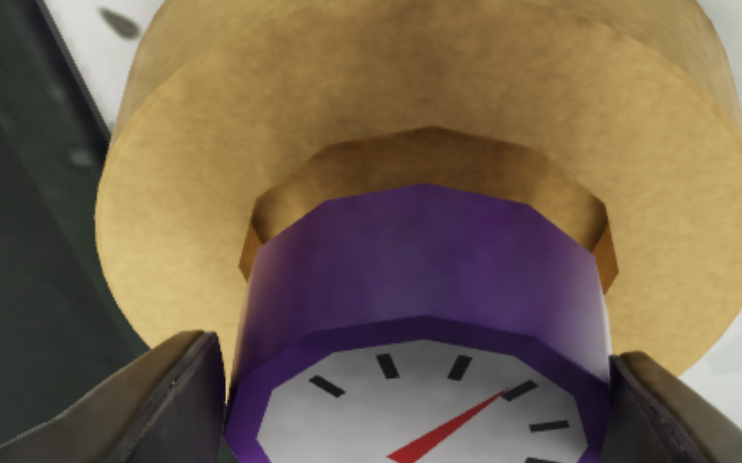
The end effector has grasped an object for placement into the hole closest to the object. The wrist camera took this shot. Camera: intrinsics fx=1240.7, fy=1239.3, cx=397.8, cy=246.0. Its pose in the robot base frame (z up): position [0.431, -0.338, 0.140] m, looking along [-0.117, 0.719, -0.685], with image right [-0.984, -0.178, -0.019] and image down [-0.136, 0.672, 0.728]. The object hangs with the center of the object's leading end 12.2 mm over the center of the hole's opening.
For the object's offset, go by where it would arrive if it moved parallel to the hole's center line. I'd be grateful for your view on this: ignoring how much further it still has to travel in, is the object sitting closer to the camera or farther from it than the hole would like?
closer

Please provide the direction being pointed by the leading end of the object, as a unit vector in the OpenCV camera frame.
[0.03, -0.74, 0.68]

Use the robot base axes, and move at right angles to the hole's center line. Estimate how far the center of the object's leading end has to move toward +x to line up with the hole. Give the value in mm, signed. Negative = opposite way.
-1.5

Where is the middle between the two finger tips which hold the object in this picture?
(425, 319)

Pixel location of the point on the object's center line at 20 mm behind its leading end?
(421, 442)

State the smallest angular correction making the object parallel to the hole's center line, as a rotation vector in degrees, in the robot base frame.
[1, 0, 0]

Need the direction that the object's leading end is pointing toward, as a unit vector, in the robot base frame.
[-0.01, -0.01, -1.00]

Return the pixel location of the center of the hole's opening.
(428, 269)

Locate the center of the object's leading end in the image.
(424, 312)

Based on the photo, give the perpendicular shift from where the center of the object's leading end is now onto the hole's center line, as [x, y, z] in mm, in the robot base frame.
[-1.5, 4.9, 0.0]

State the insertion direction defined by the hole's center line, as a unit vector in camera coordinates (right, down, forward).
[0.02, -0.73, 0.69]

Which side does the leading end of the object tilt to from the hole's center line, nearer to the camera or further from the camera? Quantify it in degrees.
Nearer, 1°

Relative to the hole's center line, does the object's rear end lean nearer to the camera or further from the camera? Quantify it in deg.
Further, 1°

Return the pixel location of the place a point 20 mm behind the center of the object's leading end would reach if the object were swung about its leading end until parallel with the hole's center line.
(423, 441)

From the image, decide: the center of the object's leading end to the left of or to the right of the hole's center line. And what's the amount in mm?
Left, 0.5 mm

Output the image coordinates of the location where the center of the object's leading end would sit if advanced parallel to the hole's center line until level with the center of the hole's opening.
(424, 244)
